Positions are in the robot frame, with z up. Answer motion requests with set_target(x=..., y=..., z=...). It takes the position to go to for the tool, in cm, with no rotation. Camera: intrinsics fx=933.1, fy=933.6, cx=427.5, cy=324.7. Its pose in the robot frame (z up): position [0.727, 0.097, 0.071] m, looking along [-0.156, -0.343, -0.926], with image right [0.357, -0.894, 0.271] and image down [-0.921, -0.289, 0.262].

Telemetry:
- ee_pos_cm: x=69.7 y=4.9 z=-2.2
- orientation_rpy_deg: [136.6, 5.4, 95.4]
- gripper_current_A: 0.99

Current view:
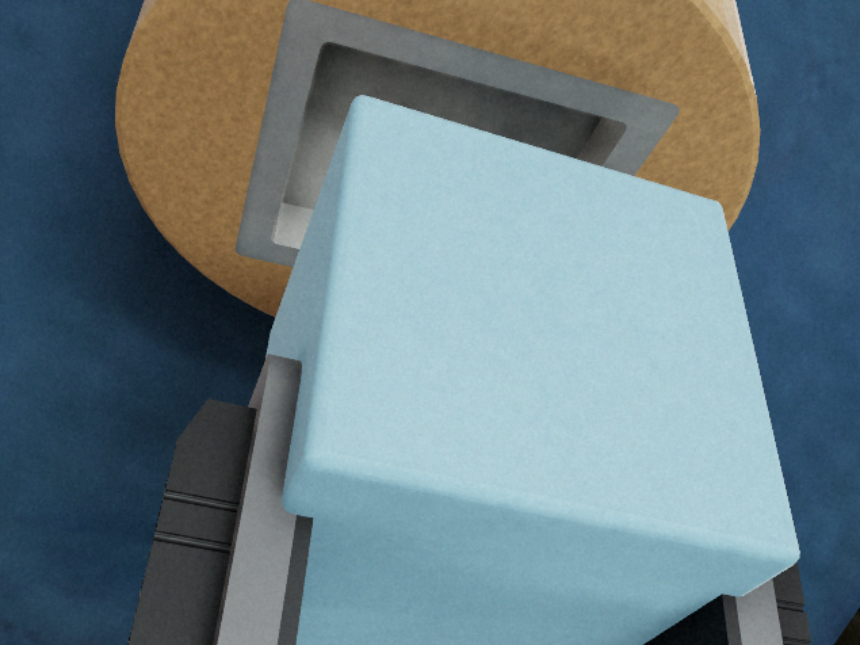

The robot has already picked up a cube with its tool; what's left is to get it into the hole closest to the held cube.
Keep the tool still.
set_target(x=69.7, y=4.9, z=-2.2)
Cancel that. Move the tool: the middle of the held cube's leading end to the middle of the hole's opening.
set_target(x=70.5, y=4.8, z=-5.7)
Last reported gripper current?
0.99 A
